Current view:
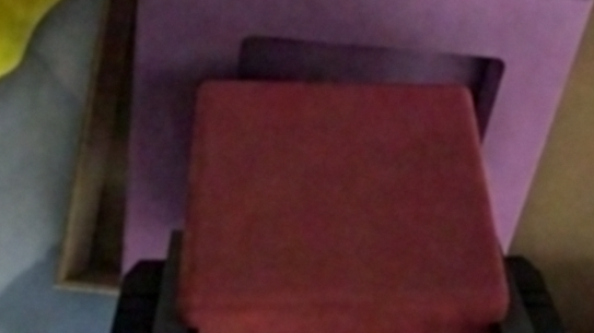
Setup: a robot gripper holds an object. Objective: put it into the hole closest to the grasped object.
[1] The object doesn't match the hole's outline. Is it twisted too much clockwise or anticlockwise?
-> anticlockwise
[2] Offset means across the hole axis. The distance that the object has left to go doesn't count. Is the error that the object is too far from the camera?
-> Yes
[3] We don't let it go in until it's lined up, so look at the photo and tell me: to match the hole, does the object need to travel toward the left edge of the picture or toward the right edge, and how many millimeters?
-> Toward the right edge, 5.7 mm
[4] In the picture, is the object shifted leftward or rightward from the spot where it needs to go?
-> It's shifted leftward.
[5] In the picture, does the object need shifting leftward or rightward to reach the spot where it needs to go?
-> It needs shifting rightward.
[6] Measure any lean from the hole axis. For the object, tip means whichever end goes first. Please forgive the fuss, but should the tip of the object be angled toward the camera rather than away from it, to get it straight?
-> No
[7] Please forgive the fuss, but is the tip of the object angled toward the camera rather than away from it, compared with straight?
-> Yes
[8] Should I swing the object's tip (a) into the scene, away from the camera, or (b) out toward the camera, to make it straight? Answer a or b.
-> a
